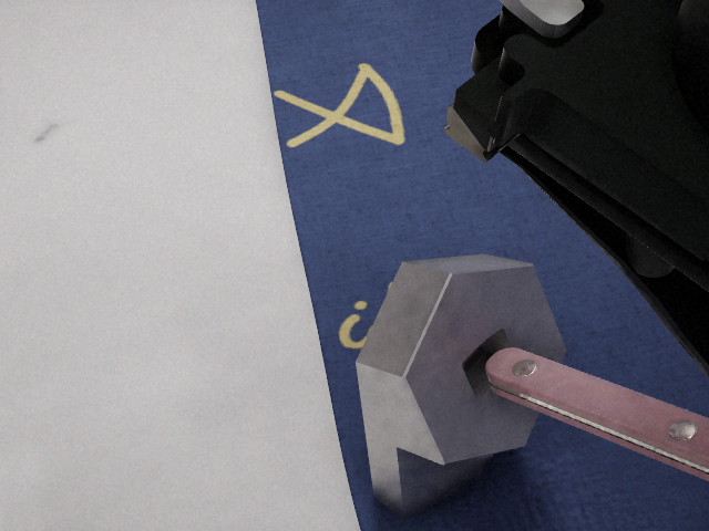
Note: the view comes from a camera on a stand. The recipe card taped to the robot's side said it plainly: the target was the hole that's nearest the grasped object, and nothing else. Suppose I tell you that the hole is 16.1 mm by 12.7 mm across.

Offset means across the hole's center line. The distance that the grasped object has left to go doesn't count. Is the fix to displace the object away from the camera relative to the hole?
No
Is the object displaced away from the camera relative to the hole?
Yes
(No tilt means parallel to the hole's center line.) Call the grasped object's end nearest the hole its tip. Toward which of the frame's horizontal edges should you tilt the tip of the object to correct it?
Toward the bottom edge
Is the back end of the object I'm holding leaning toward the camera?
No.
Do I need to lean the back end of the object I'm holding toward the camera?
Yes.
